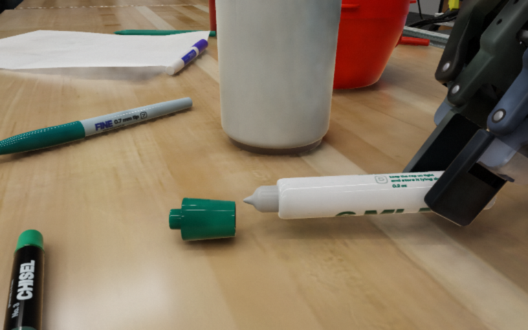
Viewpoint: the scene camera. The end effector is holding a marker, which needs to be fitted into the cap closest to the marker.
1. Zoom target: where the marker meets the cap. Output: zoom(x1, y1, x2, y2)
zoom(200, 120, 340, 260)
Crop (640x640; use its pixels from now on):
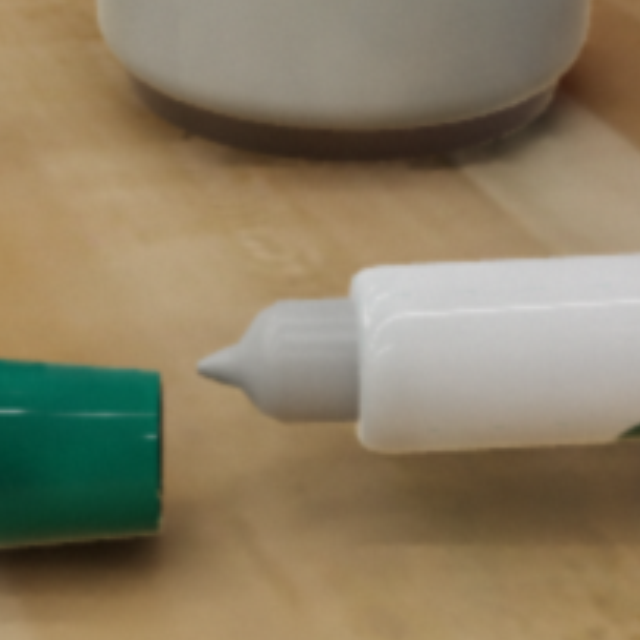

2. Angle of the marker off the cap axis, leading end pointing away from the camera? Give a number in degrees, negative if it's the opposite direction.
+1

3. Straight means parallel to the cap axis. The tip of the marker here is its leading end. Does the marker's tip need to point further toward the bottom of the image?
No

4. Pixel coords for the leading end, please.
[197, 368]

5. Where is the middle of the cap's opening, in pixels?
[160, 451]

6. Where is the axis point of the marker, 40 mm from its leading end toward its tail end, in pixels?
[616, 347]

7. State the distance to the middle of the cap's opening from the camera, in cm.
18.5 cm

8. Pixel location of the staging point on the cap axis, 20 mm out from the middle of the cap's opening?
[374, 450]

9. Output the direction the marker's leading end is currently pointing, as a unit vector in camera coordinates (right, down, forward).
[-1.00, 0.05, -0.03]

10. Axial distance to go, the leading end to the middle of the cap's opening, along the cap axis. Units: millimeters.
3.4 mm

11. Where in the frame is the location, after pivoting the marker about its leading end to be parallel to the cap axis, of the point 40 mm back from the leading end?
[616, 366]

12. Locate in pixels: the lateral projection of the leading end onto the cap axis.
[196, 451]

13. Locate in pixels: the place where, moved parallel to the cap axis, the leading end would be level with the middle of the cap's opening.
[161, 368]
